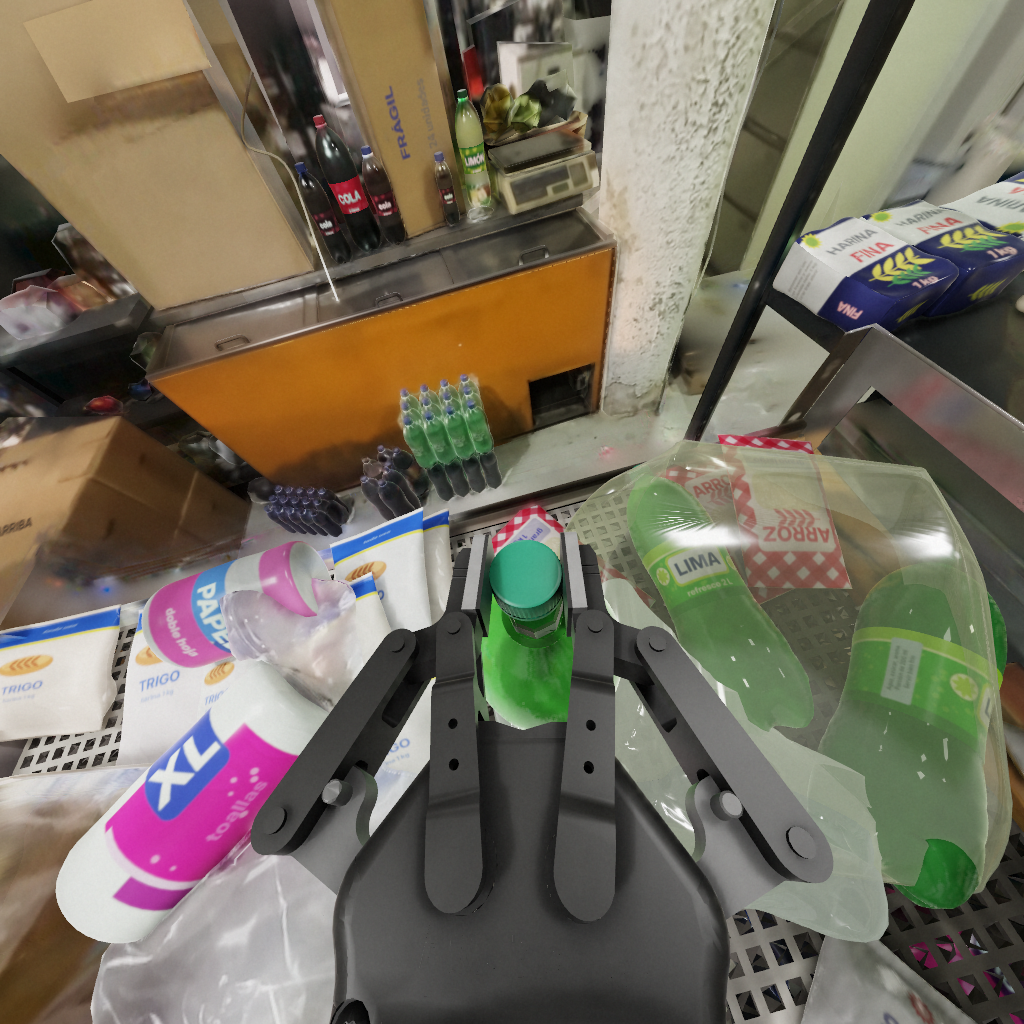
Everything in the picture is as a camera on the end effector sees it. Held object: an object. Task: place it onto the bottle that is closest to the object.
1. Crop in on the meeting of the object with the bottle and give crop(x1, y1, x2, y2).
crop(460, 510, 610, 660)
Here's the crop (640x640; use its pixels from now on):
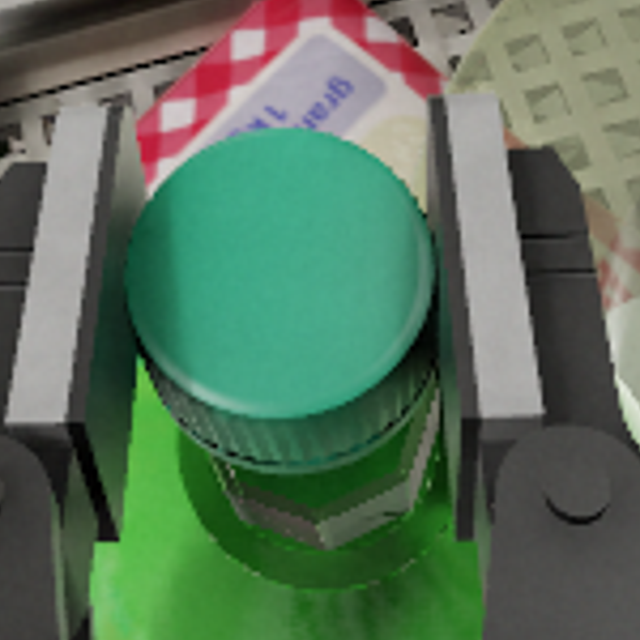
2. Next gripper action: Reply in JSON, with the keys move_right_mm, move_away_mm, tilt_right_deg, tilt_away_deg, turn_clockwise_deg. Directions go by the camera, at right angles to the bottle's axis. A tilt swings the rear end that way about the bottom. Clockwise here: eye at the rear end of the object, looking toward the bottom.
{"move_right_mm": 0.0, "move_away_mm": -7.0, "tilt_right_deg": -1, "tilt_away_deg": 0, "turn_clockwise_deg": 0}
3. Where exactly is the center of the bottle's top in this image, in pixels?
(311, 392)
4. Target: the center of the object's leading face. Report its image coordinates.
(291, 323)
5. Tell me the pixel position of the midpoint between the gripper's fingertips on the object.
(282, 203)
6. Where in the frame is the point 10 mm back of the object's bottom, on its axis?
(283, 287)
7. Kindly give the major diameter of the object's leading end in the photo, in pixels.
300
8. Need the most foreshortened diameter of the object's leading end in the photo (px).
286
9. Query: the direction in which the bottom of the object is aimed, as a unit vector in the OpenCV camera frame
[0.12, 0.53, 0.84]
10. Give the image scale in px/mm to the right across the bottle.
9.7
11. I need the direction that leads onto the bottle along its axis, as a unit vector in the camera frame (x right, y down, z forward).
[0.14, 0.52, 0.84]
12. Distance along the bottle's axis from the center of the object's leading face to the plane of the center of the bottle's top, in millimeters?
2 mm
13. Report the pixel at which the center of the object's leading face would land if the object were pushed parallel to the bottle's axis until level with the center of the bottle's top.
(293, 330)
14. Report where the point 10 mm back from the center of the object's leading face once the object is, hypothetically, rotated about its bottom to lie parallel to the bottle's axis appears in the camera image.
(281, 288)
